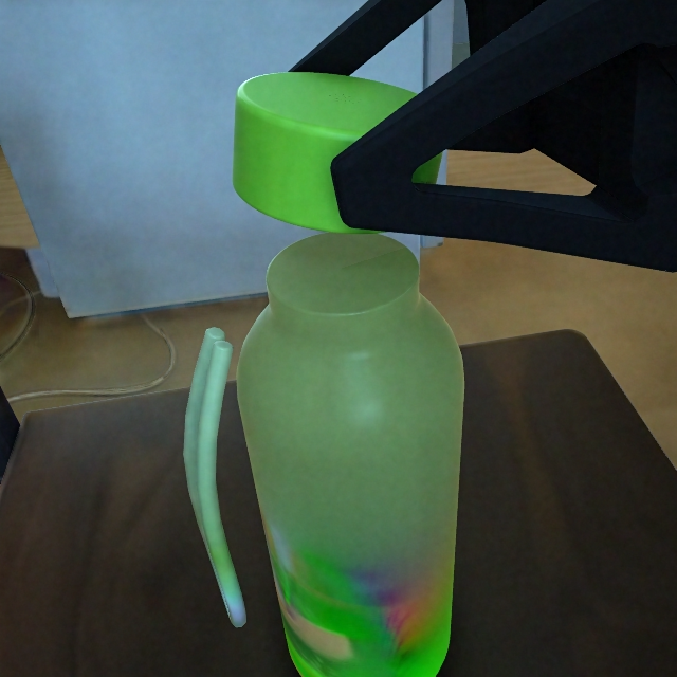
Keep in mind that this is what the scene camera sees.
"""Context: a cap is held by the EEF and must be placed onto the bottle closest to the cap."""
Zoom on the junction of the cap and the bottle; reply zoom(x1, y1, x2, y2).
zoom(130, 110, 490, 470)
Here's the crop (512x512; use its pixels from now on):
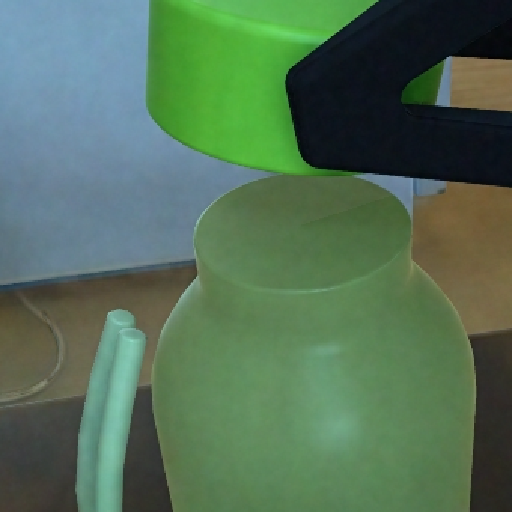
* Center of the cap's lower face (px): [287, 115]
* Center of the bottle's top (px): [301, 224]
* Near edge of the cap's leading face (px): [294, 177]
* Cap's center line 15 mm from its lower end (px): [299, 28]
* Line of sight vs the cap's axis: 68°
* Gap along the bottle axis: 2.41 cm
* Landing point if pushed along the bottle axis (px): [296, 233]
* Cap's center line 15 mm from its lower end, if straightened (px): [281, 30]
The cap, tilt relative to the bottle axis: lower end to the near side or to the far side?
Near side
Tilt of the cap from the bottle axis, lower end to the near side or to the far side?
Near side
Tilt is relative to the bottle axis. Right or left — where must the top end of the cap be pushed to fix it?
It must be pushed to the left.
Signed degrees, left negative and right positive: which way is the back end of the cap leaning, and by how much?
+11°
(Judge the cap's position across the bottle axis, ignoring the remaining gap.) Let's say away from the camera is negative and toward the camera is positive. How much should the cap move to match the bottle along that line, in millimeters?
-3.0 mm
